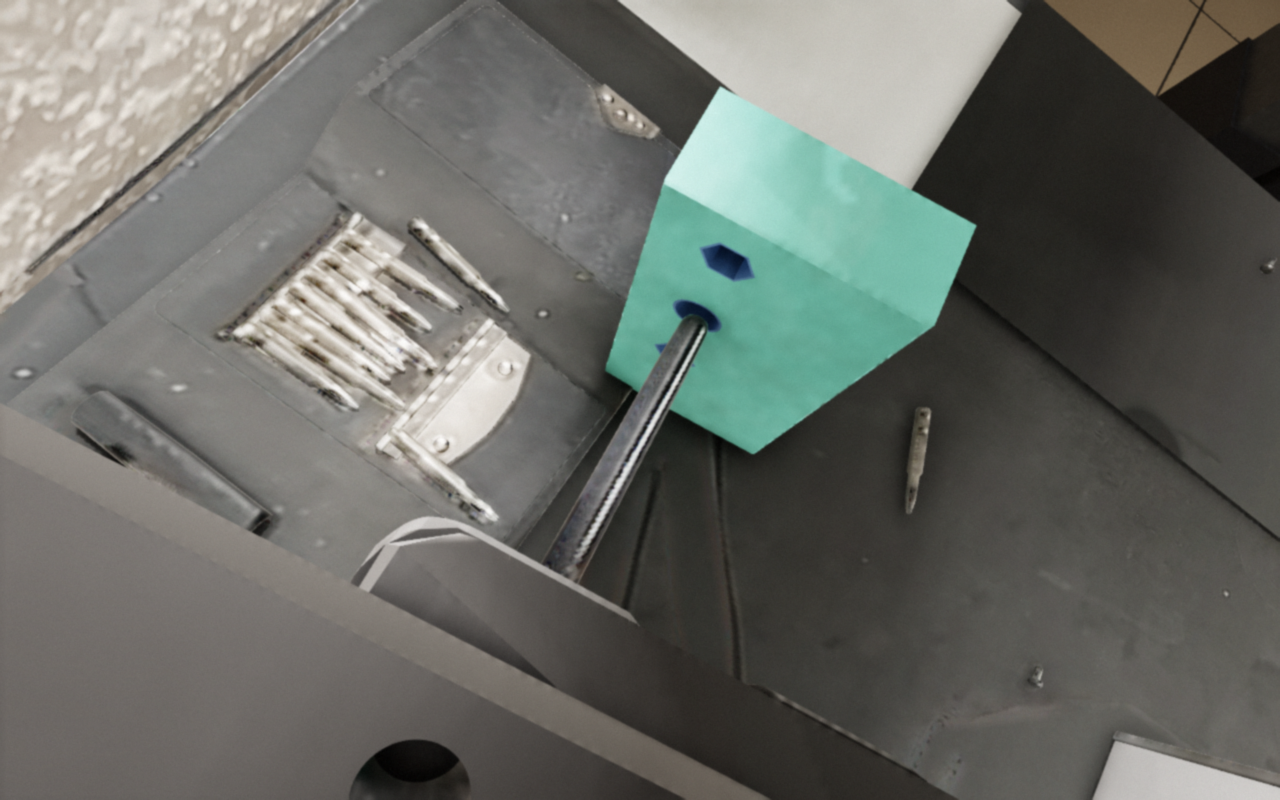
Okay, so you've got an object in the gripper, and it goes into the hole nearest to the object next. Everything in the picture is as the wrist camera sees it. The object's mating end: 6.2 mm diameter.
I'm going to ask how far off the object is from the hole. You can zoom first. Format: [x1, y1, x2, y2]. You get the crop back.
[580, 260, 830, 510]
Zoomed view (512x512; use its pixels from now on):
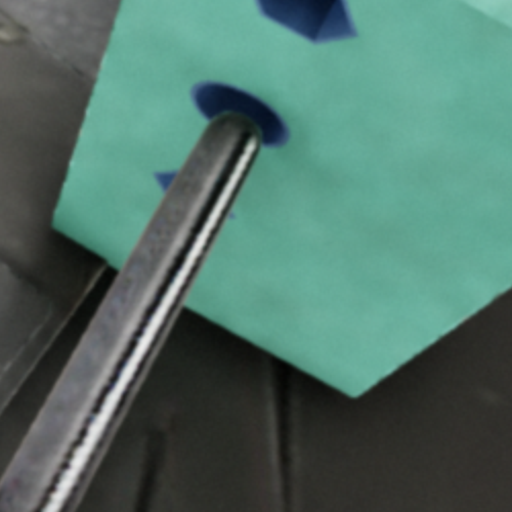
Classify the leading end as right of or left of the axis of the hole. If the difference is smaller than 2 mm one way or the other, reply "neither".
neither
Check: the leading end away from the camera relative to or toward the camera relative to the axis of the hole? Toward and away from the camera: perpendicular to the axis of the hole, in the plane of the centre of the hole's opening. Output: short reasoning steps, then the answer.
Leading end at (245, 116), hole at (239, 114)
Gap along the axis ≈ 1.8 mm
Pushed straight in, it lands at (254, 100)
Its miss has a component of 19.8 px toward the camera
Scale that way ≈ 4.77 px/mm
Offset = 19.8 / 4.77 = 4.2 mm
Final answer: toward
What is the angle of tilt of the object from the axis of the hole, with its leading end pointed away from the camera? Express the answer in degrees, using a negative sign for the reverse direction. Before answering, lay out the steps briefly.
Leading end at (245, 116)
30 mm back along its center line: (87, 405)
If it were straight, that would be at (91, 402)
The difference has a component of 5.0 px away from the camera
At about 2.74 px/mm, that's 5.0 / 2.74 = 1.8 mm
Its rear end leans asin(1.8 / 30) = 3° that way, so its leading end points toward the camera
Final answer: -3
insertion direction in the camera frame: [0.46, -0.84, 0.31]
